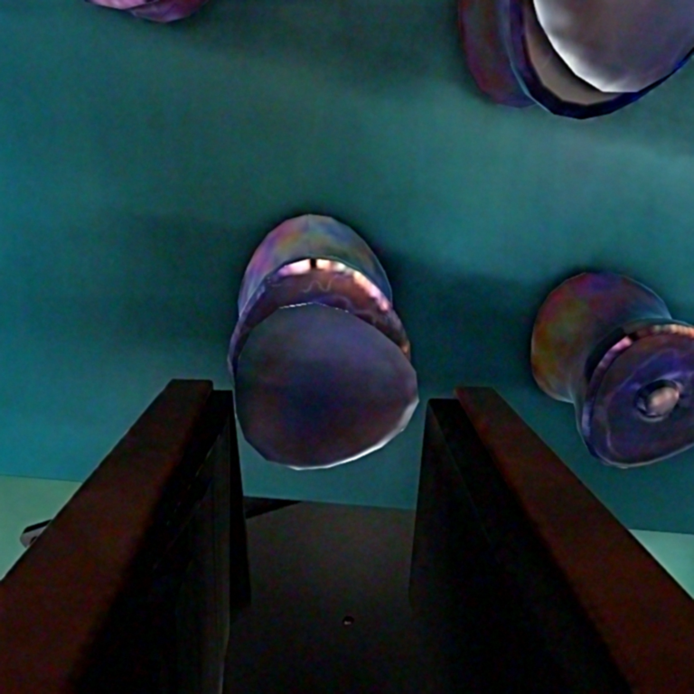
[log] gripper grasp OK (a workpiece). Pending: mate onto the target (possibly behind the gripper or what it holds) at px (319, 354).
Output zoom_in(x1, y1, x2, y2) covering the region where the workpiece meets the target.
zoom_in(150, 200, 460, 510)
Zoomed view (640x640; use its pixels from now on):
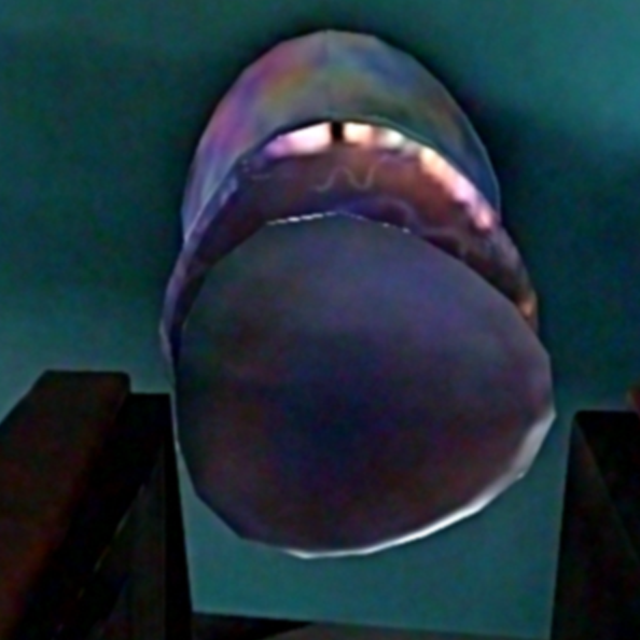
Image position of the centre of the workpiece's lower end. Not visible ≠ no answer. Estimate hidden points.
(355, 390)
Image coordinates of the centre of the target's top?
(349, 319)
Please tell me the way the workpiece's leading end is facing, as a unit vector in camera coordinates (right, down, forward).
[-0.05, -0.40, 0.91]
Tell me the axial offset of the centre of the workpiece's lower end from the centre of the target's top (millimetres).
9 mm
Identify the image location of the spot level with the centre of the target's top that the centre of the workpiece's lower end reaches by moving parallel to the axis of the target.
(349, 309)
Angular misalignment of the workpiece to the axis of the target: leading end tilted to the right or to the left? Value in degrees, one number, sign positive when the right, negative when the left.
+1
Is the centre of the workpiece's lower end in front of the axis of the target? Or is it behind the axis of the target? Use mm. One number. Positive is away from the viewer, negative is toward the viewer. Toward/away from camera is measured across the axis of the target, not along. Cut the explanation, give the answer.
-1
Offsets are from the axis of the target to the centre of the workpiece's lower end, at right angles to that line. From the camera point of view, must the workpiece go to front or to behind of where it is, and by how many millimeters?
To behind, 1 mm
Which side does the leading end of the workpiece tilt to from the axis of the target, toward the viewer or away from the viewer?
away
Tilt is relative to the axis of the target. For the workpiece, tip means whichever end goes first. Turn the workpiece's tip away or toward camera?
toward
